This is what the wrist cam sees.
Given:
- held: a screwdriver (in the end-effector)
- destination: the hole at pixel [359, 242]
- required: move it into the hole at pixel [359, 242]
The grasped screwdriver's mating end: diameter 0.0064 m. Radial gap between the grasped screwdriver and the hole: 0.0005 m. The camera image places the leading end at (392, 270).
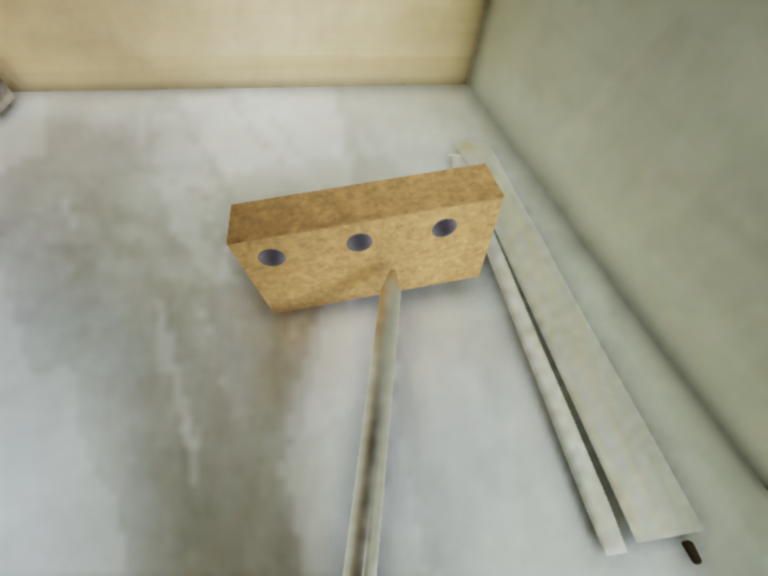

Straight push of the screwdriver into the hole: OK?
No. Tilt the screwdriver's back end 16° to the right and 3° away from the viewer, pivoting on its leading end. Move the screwdriver 0.84 cm to the left and 0.90 cm toward the viewer. Then slide it straight in.
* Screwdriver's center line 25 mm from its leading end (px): (385, 340)
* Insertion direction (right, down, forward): [-0.18, -0.81, 0.56]
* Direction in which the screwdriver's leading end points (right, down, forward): [0.10, -0.81, 0.58]
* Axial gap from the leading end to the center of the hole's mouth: 0.68 cm
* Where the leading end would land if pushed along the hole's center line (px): (389, 255)
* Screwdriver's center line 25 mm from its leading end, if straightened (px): (410, 340)
